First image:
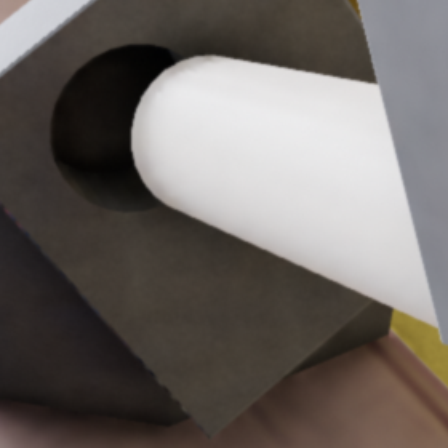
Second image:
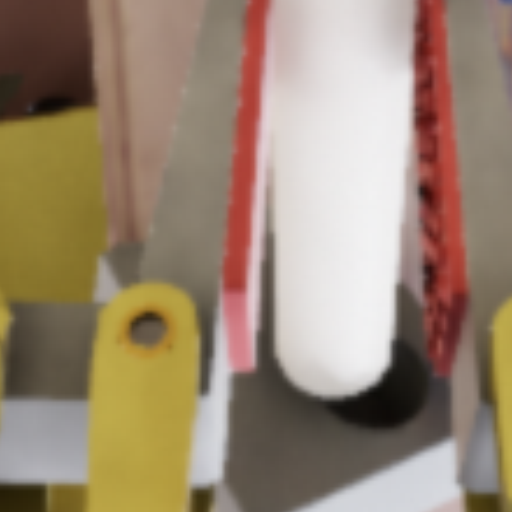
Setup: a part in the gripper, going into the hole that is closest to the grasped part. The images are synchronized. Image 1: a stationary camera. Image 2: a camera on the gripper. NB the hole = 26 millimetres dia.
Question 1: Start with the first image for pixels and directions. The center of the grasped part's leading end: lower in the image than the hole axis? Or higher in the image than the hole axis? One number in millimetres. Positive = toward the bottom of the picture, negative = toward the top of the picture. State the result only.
-0.2
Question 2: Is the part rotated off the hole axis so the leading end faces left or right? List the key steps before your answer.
Leading end at [201, 133]
30 mm back along its center line: [310, 167]
If it were straight, that would be at [272, 196]
The difference has a component of 38.8 px right
At about 7.51 px/mm, that's 38.8 / 7.51 = 5.2 mm
Its back end leans asin(5.2 / 30) = 10° that way, so its leading end points left
Final answer: Left
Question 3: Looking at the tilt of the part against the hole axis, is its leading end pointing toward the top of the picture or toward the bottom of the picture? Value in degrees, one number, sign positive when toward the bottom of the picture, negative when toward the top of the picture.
6
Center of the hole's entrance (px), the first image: [136, 129]
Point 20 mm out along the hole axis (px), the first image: [173, 168]
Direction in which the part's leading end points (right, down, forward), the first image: [-0.47, -0.14, 0.87]
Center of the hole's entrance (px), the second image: [367, 373]
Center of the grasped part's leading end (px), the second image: [333, 348]
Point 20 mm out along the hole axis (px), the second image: [389, 305]
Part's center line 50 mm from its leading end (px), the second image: [339, 173]
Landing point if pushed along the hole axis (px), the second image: [328, 366]
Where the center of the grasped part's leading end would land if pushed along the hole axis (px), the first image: [190, 124]
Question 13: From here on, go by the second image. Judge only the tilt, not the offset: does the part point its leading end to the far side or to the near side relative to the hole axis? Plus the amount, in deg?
Far side, 8°
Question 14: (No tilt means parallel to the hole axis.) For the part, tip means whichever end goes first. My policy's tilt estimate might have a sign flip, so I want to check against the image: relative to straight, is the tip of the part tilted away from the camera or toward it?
The tip is tilted away from the camera.
